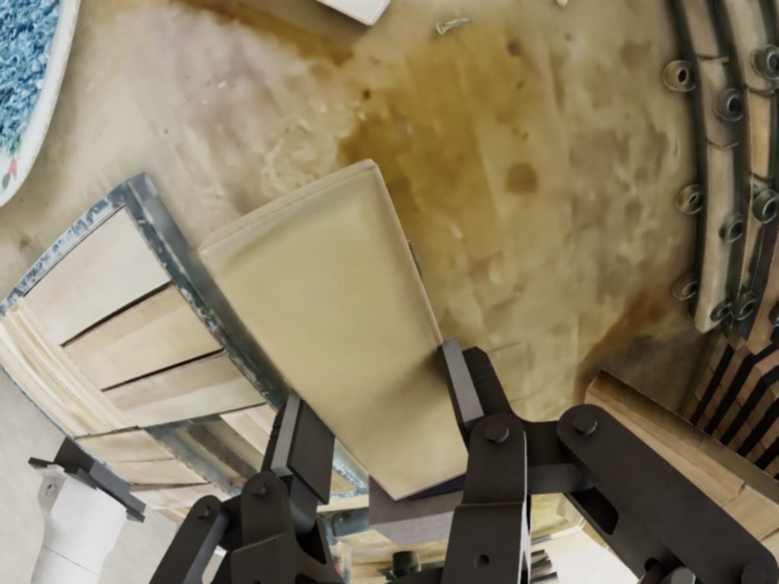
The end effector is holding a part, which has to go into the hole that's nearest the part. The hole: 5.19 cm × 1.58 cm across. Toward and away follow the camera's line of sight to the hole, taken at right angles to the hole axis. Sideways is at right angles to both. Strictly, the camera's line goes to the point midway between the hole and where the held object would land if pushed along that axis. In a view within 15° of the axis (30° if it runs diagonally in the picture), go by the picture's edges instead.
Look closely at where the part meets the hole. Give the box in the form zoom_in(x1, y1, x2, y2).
zoom_in(90, 124, 550, 584)
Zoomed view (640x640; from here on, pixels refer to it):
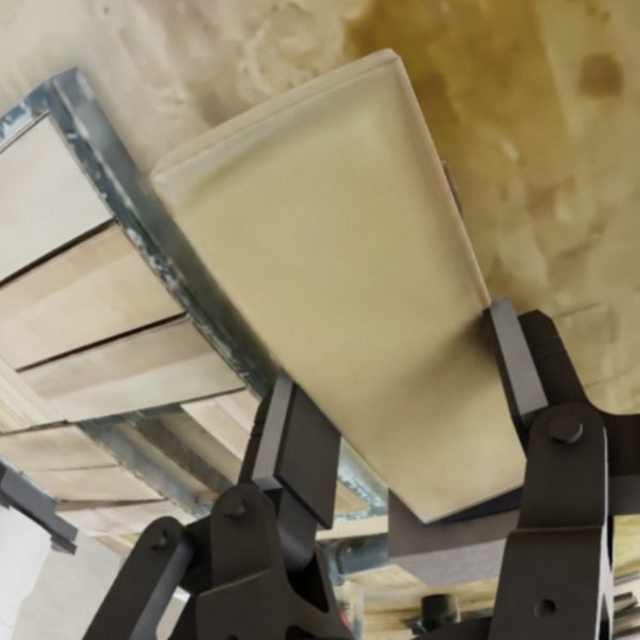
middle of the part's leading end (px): (481, 487)
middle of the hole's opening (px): (486, 496)
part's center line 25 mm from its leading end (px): (463, 458)
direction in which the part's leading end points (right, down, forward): [0.33, 0.77, 0.54]
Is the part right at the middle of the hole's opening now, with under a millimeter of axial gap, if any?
no
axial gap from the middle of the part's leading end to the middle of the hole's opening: 3 mm
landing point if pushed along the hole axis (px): (483, 491)
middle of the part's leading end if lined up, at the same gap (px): (484, 493)
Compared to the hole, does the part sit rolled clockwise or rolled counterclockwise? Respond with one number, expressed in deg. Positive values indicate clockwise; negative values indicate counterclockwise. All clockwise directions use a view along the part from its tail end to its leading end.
-11.7
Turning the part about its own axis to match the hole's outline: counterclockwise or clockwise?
clockwise
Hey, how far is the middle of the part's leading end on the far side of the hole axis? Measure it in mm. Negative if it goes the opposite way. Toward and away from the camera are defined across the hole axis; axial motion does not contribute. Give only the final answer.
3
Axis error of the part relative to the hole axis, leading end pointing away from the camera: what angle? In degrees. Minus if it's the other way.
0.7
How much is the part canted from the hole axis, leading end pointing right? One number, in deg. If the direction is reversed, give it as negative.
-0.7
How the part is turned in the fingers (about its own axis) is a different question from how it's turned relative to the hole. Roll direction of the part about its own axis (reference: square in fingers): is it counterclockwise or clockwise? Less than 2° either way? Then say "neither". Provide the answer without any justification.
counterclockwise
